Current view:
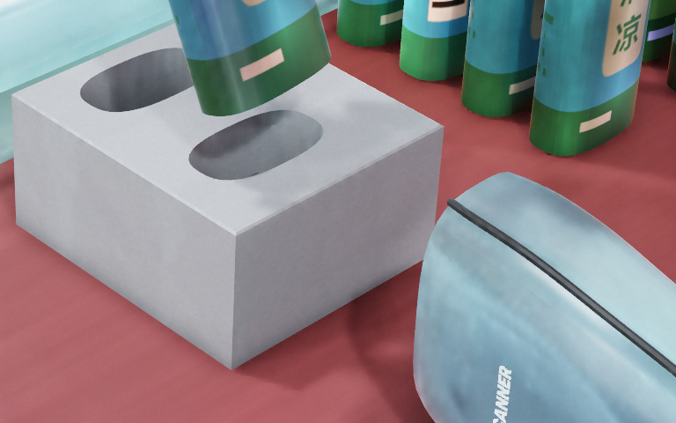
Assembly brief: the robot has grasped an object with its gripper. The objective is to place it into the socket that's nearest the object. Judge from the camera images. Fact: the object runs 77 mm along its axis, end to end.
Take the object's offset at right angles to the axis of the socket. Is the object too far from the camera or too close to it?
Too close to the camera, by 2 mm.

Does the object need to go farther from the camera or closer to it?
Farther from the camera, by 2 mm.

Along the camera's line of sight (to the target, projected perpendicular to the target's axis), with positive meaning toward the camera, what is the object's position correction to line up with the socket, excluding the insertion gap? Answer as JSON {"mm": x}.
{"mm": -2}

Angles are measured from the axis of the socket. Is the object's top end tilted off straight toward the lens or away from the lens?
Away from the lens, 10.5 degrees.

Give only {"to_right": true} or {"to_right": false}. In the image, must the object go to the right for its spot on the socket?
{"to_right": false}

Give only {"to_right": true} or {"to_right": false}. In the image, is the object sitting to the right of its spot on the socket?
{"to_right": true}

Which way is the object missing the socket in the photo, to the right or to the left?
It's missing it to the right.

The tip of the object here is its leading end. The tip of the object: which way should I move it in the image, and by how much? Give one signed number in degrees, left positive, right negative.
17.3°

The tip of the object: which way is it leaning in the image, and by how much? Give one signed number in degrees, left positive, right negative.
-17.3°

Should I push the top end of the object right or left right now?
Right
